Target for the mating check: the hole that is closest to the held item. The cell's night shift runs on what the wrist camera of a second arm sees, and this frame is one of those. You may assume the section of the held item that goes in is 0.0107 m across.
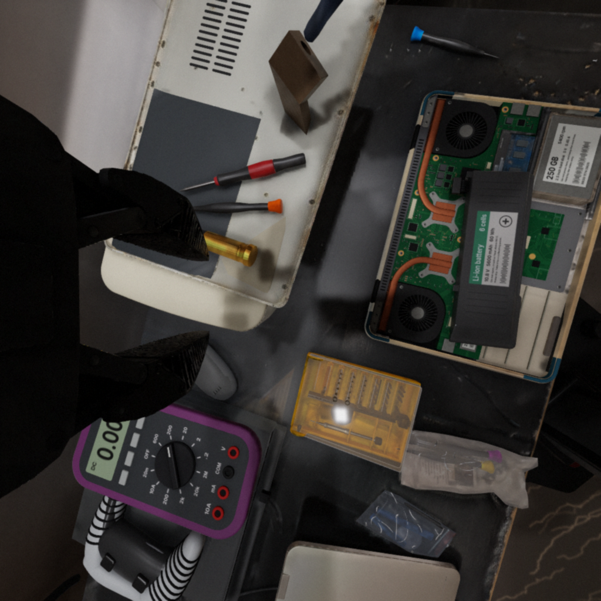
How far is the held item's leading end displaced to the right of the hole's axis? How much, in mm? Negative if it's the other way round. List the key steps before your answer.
Leading end at (306, 39), hole at (306, 48)
Gap along the axis ≈ 5.7 mm
Pushed straight in, it lands at (301, 46)
Its miss has a component of 4.8 px left
Scale that way ≈ 1.5 px/mm
Offset = 4.8 / 1.5 = 3.2 mm
So: -3.2
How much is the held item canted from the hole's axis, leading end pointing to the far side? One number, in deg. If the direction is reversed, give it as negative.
4
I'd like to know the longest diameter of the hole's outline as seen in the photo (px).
17 px
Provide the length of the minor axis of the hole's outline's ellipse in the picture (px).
4 px
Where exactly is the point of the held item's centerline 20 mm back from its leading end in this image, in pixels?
(324, 11)
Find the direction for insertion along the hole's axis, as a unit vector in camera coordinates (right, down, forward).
[-0.68, 0.33, 0.65]
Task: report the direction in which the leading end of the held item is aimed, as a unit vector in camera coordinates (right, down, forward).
[-0.62, 0.31, 0.72]
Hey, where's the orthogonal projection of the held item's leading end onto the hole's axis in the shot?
(310, 41)
